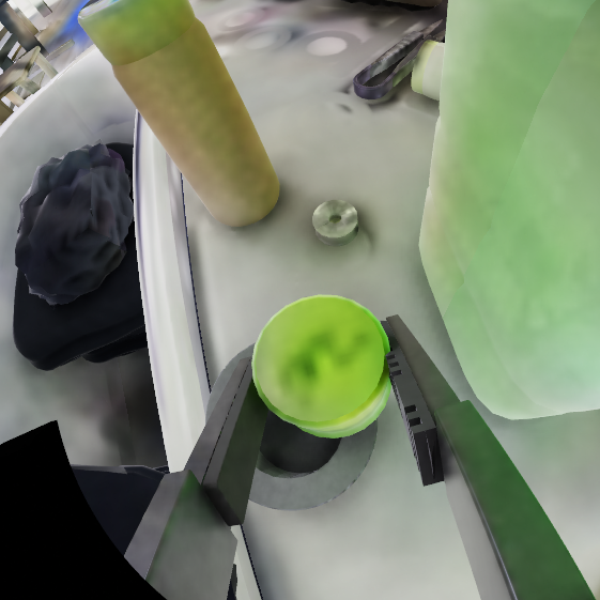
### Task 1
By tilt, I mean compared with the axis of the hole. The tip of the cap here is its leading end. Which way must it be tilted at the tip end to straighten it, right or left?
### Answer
left

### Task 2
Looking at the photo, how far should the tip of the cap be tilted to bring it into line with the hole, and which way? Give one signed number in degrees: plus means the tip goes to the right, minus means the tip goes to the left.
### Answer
-3°

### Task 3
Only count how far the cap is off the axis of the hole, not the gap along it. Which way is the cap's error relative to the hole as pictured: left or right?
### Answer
Right

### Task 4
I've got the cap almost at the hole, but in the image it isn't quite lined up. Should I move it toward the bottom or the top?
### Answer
bottom

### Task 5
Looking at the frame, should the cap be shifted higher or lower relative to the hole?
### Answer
Lower

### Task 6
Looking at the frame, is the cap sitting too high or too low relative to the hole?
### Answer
Too high

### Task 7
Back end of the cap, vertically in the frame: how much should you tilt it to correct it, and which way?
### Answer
3°, down

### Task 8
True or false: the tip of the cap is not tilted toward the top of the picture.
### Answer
True
